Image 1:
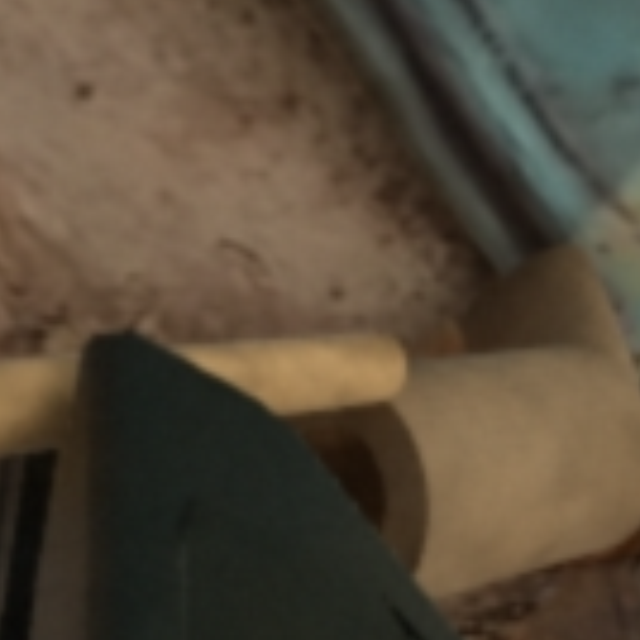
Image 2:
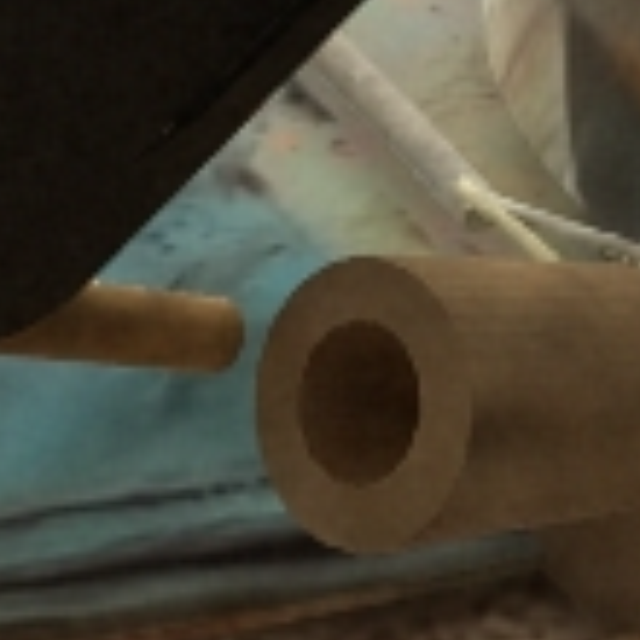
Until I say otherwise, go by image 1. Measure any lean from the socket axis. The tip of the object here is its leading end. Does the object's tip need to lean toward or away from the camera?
It needs to lean toward the camera.

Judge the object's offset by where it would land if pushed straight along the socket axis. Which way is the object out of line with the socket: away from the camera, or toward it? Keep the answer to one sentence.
It is out of line toward the camera.

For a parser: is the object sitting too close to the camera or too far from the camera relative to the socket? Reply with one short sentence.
It is too close to the camera.

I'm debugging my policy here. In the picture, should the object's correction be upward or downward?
Downward

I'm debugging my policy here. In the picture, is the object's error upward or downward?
Upward
